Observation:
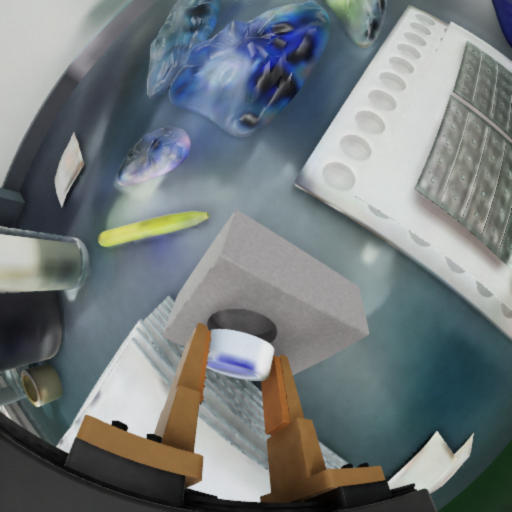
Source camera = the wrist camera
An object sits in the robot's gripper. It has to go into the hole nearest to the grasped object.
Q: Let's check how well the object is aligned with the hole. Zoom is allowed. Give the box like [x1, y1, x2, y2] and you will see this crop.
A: [200, 280, 320, 400]
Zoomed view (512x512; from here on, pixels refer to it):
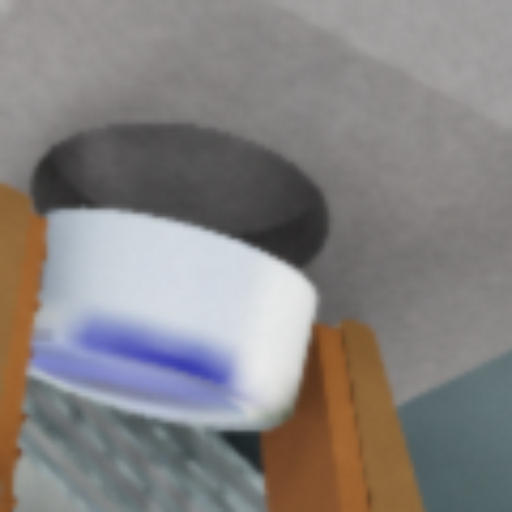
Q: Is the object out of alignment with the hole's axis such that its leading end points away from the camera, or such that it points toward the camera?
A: Toward
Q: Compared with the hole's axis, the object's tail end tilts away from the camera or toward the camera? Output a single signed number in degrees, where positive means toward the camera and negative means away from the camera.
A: -13
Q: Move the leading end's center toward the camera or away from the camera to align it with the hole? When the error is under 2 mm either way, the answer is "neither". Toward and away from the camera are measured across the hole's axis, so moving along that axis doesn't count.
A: neither
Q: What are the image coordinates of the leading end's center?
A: (171, 271)
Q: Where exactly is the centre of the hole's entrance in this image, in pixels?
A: (178, 216)
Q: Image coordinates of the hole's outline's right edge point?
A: (327, 238)
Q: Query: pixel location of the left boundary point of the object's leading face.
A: (29, 233)
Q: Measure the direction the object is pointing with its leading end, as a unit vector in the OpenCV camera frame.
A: [0.22, -0.77, 0.60]
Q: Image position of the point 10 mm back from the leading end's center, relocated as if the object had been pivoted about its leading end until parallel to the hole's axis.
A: (157, 354)
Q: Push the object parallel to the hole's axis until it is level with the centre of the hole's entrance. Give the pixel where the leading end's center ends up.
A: (180, 218)
